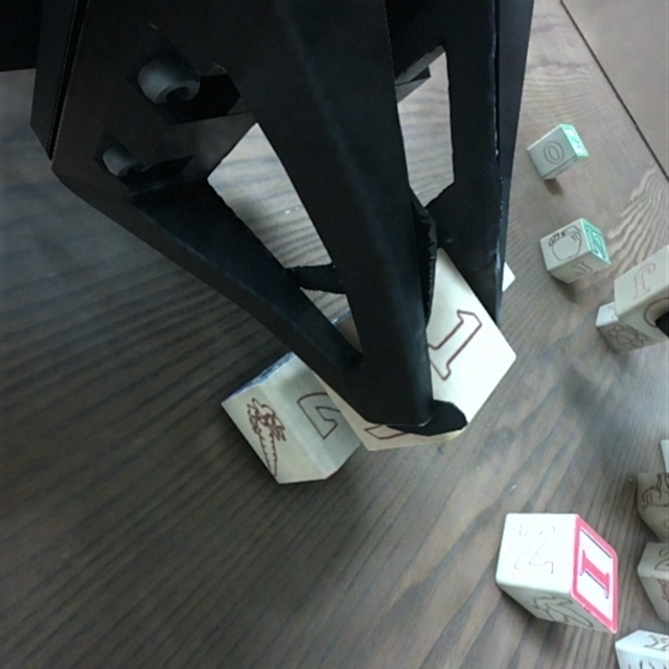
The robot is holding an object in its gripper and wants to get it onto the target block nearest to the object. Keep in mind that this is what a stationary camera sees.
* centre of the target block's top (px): [332, 396]
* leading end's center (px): [366, 367]
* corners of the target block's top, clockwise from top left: [261, 379], [331, 326], [390, 410], [332, 477]
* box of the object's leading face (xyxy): [292, 295, 428, 451]
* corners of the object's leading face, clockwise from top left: [292, 349], [367, 295], [428, 382], [365, 451]
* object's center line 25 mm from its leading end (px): [434, 339]
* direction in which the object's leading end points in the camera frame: [-0.51, 0.31, 0.81]
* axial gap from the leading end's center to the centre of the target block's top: 11 mm
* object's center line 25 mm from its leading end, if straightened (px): [439, 336]
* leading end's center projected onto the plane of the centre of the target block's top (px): [341, 378]
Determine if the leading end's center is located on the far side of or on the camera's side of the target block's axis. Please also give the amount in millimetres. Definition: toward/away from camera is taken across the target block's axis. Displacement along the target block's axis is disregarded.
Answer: far side, 5 mm
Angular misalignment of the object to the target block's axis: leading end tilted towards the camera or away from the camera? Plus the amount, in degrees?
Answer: away, 4 deg
